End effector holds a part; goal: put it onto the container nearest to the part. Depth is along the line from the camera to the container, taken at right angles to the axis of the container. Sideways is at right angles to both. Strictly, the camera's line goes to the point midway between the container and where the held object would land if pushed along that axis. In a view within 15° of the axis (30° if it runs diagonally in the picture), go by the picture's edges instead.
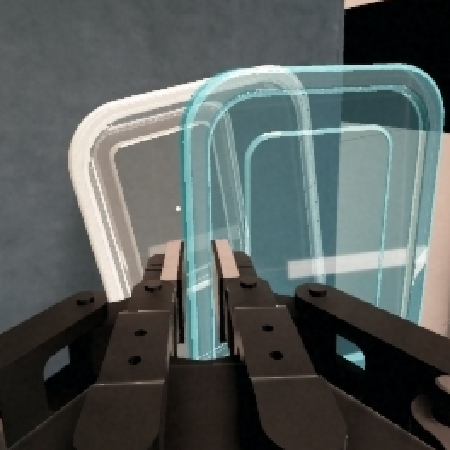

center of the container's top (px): (224, 238)
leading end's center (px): (311, 235)
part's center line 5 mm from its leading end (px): (317, 239)
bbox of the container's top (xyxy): [72, 68, 325, 398]
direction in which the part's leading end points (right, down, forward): [-0.27, -0.23, 0.93]
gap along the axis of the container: 22.9 mm
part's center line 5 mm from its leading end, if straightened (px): (319, 239)
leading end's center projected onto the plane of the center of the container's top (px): (279, 220)
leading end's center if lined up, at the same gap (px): (252, 256)
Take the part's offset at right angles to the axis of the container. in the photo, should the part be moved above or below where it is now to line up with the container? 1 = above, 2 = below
2
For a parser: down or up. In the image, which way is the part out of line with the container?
up
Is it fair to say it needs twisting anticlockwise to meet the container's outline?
Yes
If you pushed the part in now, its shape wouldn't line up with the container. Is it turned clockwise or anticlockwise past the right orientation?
It's turned clockwise past it.
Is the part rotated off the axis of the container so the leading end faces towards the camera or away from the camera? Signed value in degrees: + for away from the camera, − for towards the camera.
9
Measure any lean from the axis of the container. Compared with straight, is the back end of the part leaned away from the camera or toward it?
Toward the camera
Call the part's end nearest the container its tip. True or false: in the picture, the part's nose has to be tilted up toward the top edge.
False
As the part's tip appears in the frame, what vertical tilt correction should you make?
Tip tilted down
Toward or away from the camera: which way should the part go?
Toward the camera
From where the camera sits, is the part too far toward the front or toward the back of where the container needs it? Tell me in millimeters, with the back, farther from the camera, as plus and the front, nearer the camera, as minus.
+24.3 mm
